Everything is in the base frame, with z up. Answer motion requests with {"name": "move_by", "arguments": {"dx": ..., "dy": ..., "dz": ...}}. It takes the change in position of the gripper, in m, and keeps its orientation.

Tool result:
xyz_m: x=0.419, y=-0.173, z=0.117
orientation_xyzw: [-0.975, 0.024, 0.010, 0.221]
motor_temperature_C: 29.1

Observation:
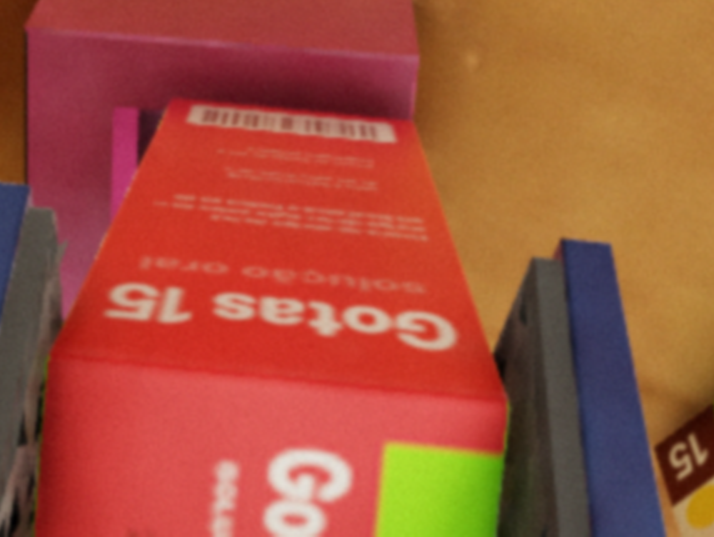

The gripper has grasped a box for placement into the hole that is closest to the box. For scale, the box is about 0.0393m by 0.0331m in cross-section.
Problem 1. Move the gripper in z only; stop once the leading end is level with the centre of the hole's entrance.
{"name": "move_by", "arguments": {"dx": 0.000, "dy": 0.000, "dz": -0.007}}
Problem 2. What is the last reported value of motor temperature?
29.1 C
